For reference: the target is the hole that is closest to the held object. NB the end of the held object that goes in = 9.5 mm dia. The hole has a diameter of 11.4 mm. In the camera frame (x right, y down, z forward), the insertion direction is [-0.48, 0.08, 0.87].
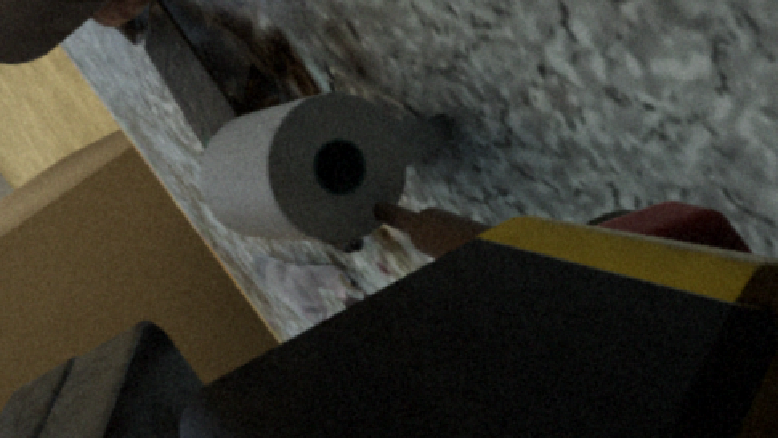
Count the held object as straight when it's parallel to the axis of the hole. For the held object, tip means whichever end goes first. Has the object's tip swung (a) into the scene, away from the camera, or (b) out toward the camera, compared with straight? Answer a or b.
a
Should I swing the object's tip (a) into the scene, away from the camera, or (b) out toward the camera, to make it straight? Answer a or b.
b
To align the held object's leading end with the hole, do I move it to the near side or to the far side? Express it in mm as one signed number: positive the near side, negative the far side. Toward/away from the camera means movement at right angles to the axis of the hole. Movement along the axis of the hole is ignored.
7
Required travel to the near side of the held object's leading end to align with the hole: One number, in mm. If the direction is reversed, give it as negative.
7
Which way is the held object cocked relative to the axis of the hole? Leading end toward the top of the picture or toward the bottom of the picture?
up
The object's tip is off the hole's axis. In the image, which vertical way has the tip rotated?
Up
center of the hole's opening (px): [339, 166]
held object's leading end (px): [372, 207]
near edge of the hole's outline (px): [315, 168]
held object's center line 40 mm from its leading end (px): [449, 237]
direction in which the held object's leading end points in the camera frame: [-0.43, -0.07, 0.90]
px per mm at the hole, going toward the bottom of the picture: 4.4
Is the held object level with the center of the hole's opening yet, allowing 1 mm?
yes
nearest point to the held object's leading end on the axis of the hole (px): [341, 166]
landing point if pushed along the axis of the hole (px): [370, 207]
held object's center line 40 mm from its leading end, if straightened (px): [459, 205]
